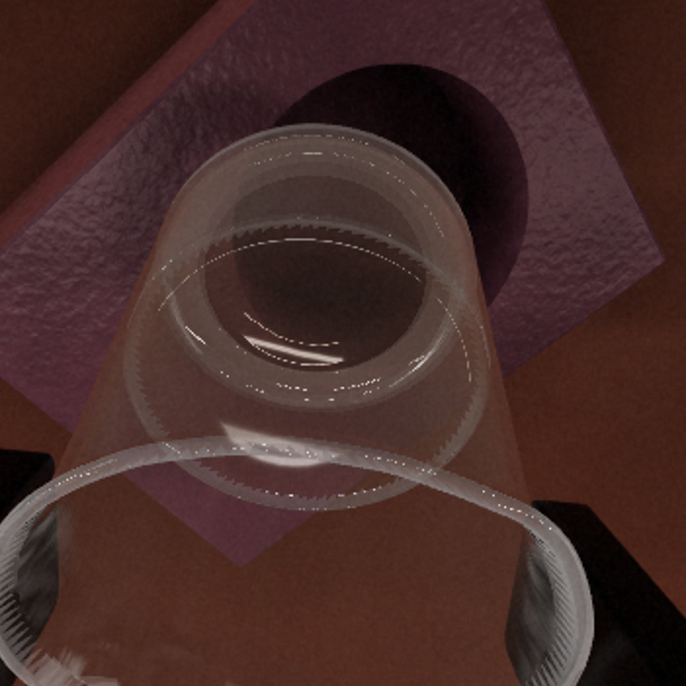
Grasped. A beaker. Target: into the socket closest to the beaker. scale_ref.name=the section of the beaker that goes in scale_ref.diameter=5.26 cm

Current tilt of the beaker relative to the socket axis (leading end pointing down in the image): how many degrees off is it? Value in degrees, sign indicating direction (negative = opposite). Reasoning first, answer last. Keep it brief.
Leading end at (314, 278)
50 mm back along its center line: (294, 495)
If it were straight, that would be at (394, 434)
The difference has a component of 63.7 px down in the image
At about 7.08 px/mm, that's 63.7 / 7.08 = 9.0 mm
Its tail end leans asin(9.0 / 50) = 10° that way, so its leading end points up in the image
Answer: -10
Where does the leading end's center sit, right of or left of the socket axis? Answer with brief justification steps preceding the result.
Leading end at (314, 278), socket at (383, 233)
Gap along the axis ≈ 8.0 mm
Pushed straight in, it lands at (306, 262)
Its miss has a component of 75.7 px left
Scale that way ≈ 5.5 px/mm
Offset = 75.7 / 5.5 = 13.8 mm
Answer: Left
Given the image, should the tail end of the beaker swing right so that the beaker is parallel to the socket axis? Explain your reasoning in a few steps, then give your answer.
Leading end at (314, 278)
50 mm back along its center line: (294, 495)
If it were straight, that would be at (394, 434)
The difference has a component of 94.0 px left
At about 8.47 px/mm, that's 94.0 / 8.47 = 11.1 mm
Its tail end leans asin(11.1 / 50) = 13° that way, so its leading end points right
Answer: Yes
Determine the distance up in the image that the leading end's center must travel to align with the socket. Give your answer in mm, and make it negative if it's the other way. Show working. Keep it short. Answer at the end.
Leading end at (314, 278), socket at (383, 233)
Gap along the axis ≈ 8.0 mm
Pushed straight in, it lands at (306, 262)
Its miss has a component of 25.5 px down in the image
Scale that way ≈ 5.55 px/mm
Offset = 25.5 / 5.55 = 4.6 mm
Answer: +4.6
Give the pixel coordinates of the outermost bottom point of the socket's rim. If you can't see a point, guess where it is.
(373, 368)
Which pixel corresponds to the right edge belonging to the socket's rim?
(526, 226)
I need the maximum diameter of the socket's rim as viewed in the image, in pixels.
317
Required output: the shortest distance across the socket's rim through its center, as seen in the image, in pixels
281
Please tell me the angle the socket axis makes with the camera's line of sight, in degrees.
23
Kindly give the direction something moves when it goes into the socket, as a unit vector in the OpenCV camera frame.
[-0.15, -0.55, 0.82]
